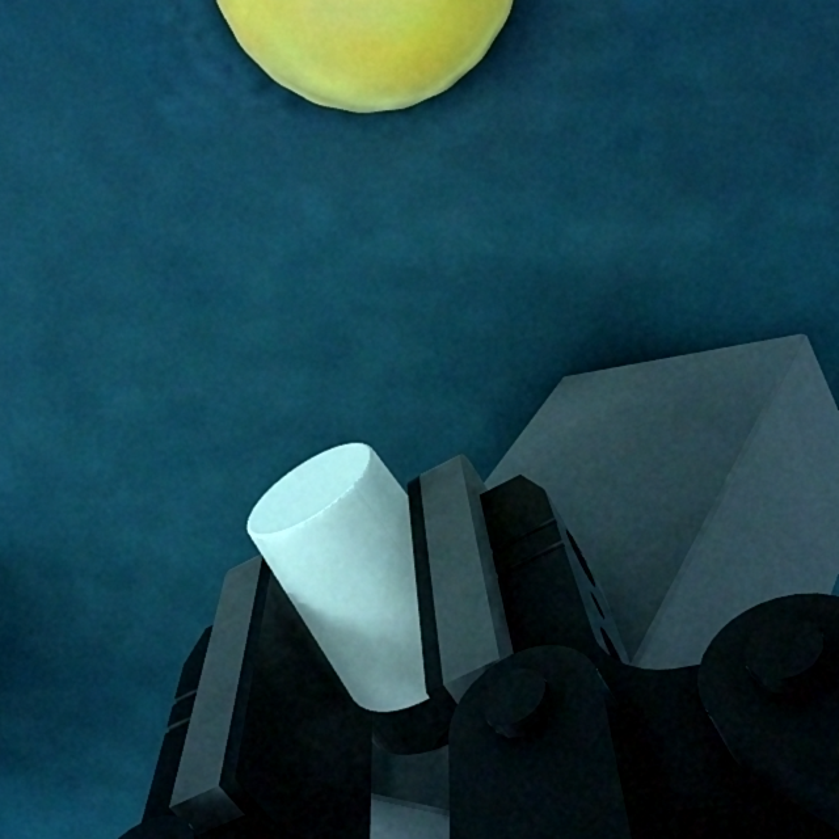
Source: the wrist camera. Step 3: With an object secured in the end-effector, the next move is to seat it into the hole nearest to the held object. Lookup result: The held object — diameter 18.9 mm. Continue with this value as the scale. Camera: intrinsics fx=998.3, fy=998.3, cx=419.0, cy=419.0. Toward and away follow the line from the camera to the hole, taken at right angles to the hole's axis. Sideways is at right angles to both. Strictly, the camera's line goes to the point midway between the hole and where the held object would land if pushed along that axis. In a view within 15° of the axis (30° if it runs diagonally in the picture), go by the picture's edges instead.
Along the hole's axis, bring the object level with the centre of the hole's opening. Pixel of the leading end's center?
(458, 704)
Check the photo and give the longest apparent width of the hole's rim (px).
183 px
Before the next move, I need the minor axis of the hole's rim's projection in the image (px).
105 px
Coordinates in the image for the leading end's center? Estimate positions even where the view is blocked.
(421, 649)
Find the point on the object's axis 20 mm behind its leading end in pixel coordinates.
(330, 518)
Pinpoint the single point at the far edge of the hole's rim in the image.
(415, 641)
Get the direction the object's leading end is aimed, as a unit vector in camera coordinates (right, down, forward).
[0.49, 0.79, 0.35]
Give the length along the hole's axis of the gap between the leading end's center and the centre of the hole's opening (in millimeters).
9.1 mm
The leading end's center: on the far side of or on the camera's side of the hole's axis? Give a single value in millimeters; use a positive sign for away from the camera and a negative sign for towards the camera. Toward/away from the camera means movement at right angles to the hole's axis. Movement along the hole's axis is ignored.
-5.7
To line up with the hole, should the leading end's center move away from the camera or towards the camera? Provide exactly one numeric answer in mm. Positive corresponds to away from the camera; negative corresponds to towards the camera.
5.7
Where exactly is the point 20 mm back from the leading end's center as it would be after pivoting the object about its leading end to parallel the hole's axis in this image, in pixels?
(331, 518)
